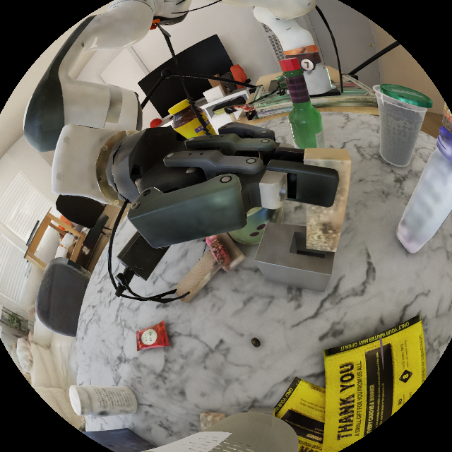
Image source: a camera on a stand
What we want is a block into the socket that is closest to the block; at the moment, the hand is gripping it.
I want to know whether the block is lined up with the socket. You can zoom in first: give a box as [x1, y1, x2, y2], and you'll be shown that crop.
[220, 110, 390, 280]
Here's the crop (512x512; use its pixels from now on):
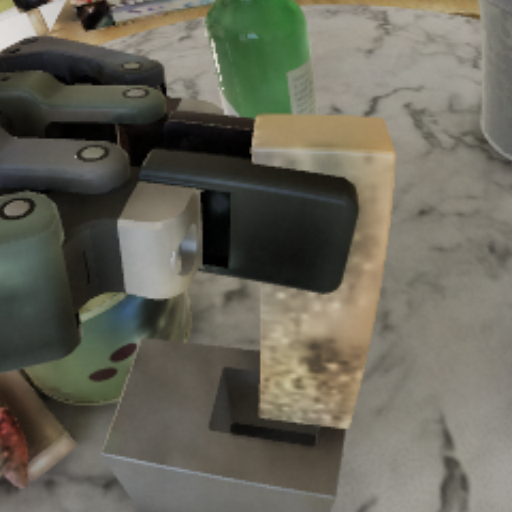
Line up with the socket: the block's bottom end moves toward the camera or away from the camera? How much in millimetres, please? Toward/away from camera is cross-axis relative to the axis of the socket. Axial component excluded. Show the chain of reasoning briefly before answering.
Bottom at (306, 402), socket at (268, 404)
Gap along the axis ≈ 3.5 mm
Pushed straight in, it lands at (305, 408)
Its miss has a component of 2.4 px toward the camera
Scale that way ≈ 3.28 px/mm
Offset = 2.4 / 3.28 = 0.7 mm
Answer: away, 0.7 mm
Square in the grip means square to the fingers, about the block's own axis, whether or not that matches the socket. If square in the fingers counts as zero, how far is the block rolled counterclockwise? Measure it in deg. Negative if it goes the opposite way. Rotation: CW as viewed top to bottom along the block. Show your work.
Across its bottom, its midline runs from (262, 396) to (350, 407)
Square in the fingers, that would run from (262, 395) to (350, 408)
So it's rolled about 2° counterclockwise
Answer: +2
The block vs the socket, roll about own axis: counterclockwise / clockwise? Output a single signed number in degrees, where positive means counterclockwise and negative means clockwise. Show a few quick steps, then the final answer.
Across its bottom, its midline runs from (262, 396) to (350, 407)
Matched to the socket, that would run from (262, 395) to (350, 408)
So it's rolled about 2° counterclockwise
Answer: +2
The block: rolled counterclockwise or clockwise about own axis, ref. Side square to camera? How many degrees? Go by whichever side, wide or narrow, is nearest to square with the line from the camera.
counterclockwise, 2 degrees
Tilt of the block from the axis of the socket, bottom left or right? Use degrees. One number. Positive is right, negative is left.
-2
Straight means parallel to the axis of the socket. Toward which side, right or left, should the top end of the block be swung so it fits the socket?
left
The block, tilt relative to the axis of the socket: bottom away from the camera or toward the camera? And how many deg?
toward, 9 degrees
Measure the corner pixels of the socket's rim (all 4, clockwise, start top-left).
(223, 366), (325, 379), (316, 447), (207, 430)
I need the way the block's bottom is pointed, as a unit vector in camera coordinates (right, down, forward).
[0.33, 0.67, 0.67]
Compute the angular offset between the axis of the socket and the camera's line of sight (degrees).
28 degrees
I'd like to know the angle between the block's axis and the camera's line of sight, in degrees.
37 degrees
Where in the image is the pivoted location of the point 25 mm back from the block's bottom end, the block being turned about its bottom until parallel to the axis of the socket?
(310, 349)
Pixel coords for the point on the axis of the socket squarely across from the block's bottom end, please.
(267, 398)
